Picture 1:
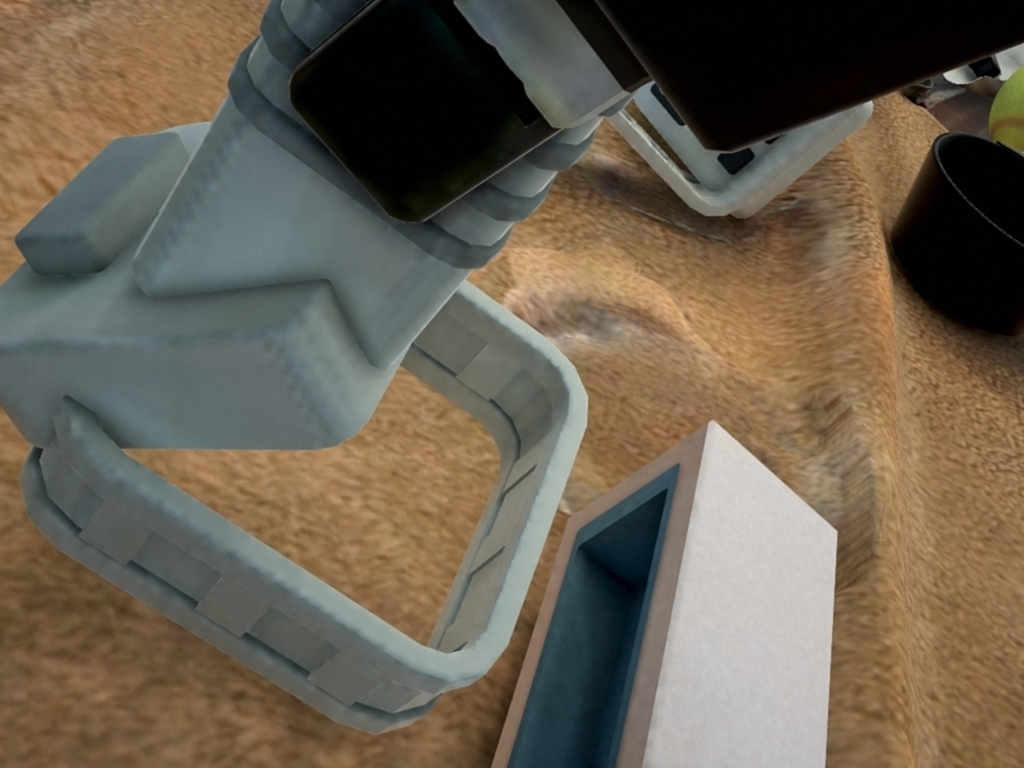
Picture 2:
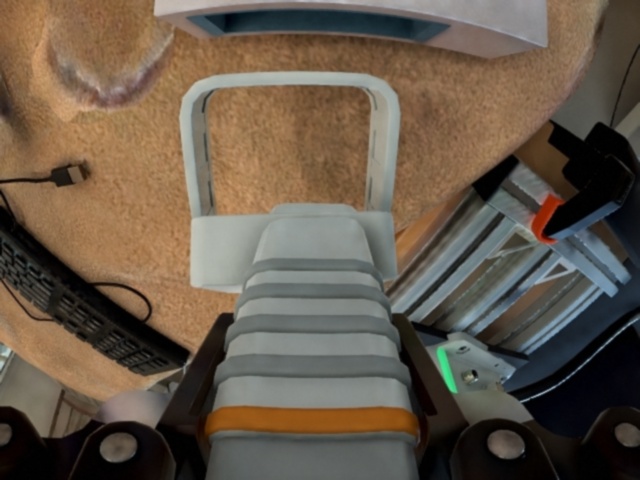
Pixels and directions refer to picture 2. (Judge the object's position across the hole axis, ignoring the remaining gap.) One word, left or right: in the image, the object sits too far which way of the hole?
left

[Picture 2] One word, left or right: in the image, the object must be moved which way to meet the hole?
right

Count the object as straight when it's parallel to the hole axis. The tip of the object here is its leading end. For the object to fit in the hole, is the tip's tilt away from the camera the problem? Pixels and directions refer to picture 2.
No

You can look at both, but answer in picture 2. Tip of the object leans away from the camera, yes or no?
No
